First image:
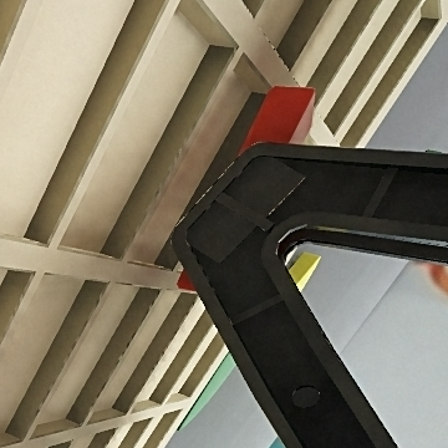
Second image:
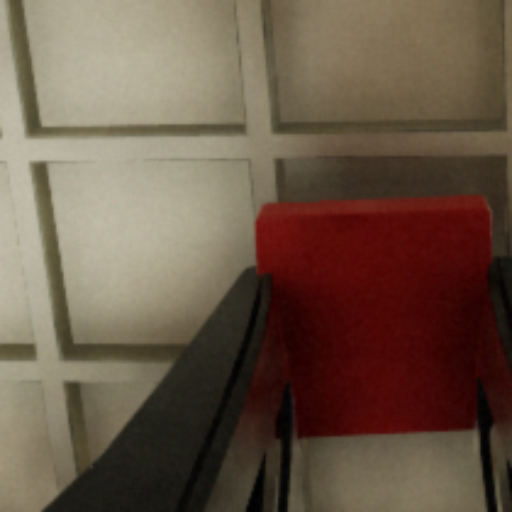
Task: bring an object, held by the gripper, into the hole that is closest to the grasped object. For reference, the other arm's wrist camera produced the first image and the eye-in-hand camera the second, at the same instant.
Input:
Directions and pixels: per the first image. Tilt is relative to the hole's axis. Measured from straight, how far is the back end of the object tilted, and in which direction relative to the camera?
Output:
7°, away from the camera

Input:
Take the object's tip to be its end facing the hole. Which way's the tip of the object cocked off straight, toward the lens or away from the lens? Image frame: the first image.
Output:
Toward

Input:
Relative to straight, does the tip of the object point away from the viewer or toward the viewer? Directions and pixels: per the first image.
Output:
toward

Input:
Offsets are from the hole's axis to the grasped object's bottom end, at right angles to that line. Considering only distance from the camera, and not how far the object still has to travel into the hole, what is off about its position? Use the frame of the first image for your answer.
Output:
It is too close to the camera

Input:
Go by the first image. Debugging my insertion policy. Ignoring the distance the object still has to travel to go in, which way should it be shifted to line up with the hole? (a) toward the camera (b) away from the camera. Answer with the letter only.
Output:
b

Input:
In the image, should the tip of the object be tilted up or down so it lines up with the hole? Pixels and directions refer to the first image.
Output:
up

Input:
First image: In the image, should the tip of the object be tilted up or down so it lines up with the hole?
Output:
up

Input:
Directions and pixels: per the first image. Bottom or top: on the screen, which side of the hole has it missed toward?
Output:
bottom
